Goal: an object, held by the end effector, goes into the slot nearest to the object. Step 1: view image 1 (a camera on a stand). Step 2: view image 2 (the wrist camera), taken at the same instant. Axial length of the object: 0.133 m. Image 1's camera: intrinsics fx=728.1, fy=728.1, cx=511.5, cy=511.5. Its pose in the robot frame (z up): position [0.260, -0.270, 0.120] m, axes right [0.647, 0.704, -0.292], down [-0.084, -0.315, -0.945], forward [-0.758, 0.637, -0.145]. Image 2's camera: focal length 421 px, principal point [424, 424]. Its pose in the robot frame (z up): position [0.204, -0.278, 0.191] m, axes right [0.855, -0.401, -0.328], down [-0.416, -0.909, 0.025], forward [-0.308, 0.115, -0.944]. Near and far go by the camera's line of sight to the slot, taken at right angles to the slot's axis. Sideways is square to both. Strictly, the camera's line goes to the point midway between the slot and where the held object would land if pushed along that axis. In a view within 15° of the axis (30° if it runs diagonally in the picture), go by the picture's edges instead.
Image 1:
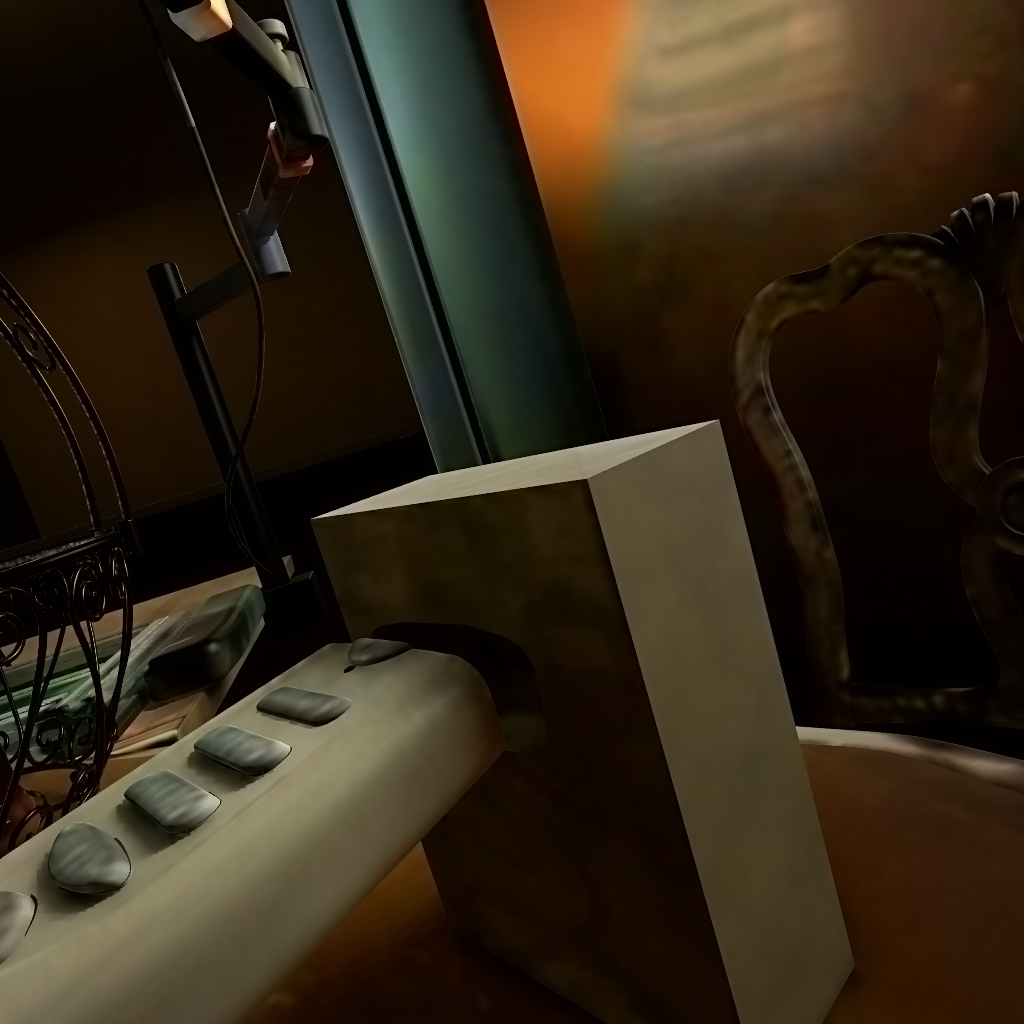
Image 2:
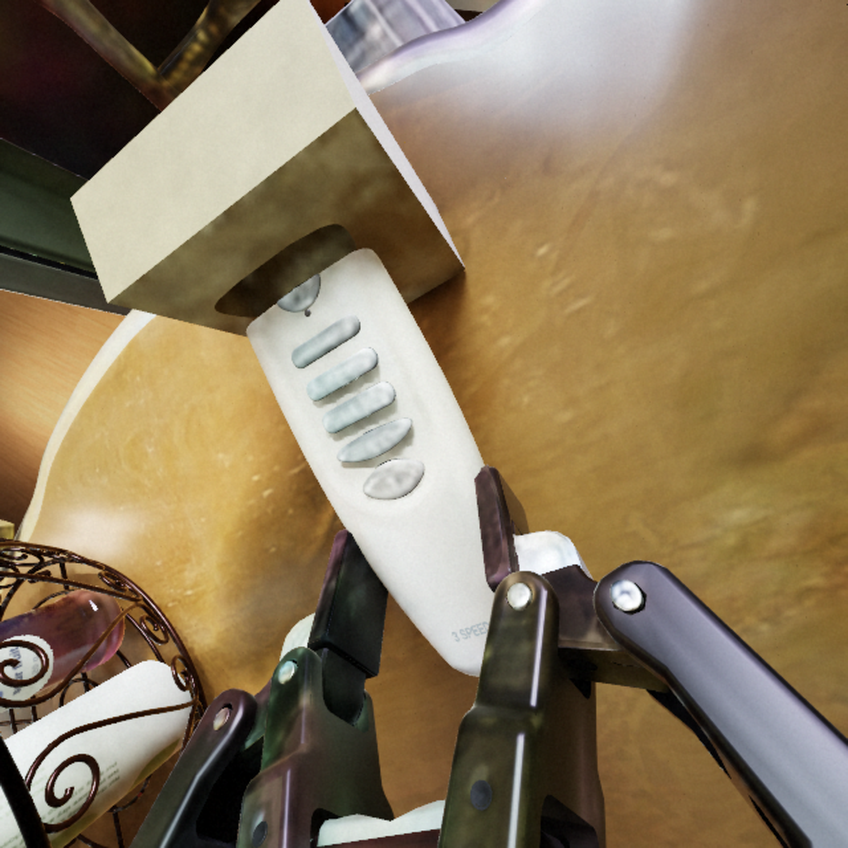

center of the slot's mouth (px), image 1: [451, 683]
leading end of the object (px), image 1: [413, 689]
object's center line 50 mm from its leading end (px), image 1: [135, 919]
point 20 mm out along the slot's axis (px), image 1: [365, 736]
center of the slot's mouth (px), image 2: [288, 277]
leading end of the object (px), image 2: [312, 292]
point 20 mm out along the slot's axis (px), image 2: [310, 329]
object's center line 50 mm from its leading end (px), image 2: [386, 434]
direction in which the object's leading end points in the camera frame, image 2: [-0.46, -0.89, -0.02]
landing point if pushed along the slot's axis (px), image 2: [296, 256]
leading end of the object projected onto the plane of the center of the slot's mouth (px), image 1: [468, 656]
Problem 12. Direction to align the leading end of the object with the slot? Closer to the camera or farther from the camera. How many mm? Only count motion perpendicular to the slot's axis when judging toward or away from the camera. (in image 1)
farther, 11 mm
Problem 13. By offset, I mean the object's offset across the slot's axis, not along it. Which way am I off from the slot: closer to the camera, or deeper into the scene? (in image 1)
Closer to the camera.
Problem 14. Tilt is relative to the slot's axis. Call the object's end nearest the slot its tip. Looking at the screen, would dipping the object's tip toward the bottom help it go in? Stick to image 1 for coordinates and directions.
Yes
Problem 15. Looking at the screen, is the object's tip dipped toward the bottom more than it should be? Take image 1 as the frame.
No
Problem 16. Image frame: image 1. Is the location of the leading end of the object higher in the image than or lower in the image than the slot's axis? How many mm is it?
higher, 3 mm
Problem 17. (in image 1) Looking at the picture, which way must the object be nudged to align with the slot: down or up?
Down
